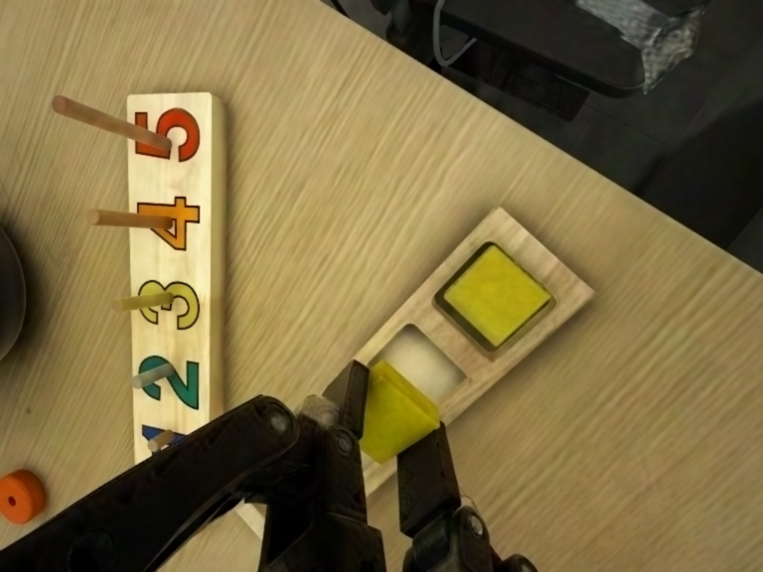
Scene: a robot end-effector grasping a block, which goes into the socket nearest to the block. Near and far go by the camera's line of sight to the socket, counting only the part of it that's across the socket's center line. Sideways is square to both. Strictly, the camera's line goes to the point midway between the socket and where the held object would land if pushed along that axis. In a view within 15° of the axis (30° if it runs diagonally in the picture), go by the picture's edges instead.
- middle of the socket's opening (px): (412, 377)
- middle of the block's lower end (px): (382, 403)
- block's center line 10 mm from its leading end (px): (381, 423)
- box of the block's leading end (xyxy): [327, 357, 439, 444]
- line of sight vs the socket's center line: 23°
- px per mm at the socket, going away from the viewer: 2.0
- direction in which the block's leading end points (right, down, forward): [0.06, -0.41, 0.91]
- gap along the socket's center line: 28.7 mm
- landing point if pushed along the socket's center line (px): (397, 377)
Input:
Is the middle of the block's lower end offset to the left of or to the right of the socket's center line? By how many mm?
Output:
left, 6.3 mm
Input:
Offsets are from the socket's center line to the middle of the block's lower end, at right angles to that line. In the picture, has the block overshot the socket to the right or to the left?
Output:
It has overshot to the left.
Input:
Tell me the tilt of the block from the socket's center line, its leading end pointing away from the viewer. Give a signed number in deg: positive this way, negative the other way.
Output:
-12
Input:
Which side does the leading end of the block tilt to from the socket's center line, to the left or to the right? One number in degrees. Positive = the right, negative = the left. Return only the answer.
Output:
-17
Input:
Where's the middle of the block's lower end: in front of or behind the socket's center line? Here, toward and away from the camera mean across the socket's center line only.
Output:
behind
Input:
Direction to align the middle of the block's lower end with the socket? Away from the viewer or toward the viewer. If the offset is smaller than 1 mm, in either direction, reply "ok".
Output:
toward
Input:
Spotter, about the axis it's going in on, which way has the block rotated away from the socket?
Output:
Clockwise
